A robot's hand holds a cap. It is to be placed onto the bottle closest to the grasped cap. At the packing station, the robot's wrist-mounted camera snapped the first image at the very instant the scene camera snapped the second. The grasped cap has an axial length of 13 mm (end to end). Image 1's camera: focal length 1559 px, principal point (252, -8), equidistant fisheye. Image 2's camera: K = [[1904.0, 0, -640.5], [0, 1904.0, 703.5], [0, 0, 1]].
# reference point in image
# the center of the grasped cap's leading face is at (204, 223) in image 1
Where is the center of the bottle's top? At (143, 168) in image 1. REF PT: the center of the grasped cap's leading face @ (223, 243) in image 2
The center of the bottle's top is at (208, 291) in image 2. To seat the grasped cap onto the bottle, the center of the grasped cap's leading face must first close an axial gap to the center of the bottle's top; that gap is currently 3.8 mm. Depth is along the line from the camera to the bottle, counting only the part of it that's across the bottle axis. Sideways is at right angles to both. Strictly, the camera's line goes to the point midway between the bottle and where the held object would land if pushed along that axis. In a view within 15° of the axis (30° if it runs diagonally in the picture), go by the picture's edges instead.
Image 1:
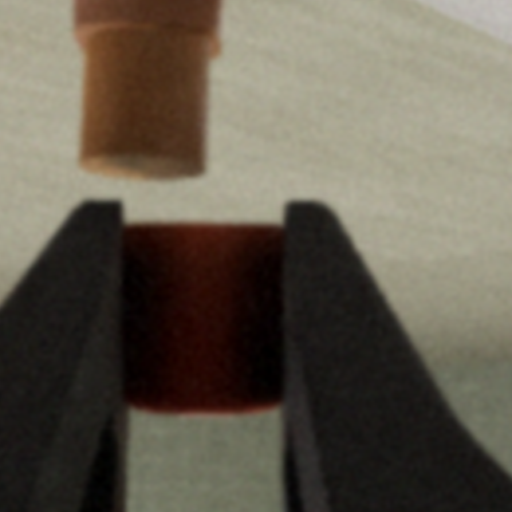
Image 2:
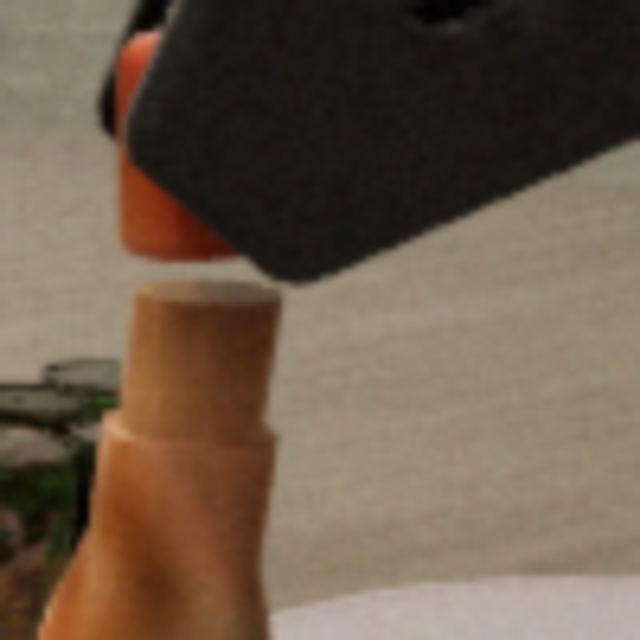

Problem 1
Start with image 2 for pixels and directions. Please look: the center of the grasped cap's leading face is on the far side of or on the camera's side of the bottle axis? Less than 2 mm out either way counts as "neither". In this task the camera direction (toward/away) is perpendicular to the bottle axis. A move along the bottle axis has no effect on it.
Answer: Camera's side
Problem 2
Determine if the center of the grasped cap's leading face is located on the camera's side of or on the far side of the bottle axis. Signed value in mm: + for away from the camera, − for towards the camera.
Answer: -4.5
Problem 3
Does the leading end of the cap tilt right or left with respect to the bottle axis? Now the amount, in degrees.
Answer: 8 deg right
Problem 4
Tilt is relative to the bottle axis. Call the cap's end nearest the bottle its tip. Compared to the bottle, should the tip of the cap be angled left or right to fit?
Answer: Left.
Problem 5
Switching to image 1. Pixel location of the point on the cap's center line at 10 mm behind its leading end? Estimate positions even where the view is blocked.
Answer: (203, 362)
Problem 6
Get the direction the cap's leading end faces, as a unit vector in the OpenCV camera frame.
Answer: [0.00, -0.99, 0.16]
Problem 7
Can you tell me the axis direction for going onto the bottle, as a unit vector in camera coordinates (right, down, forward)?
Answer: [0.02, -0.95, 0.30]
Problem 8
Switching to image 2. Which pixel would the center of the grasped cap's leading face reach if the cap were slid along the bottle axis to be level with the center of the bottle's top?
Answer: (215, 303)
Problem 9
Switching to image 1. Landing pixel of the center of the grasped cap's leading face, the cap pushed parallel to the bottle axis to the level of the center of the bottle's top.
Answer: (205, 170)
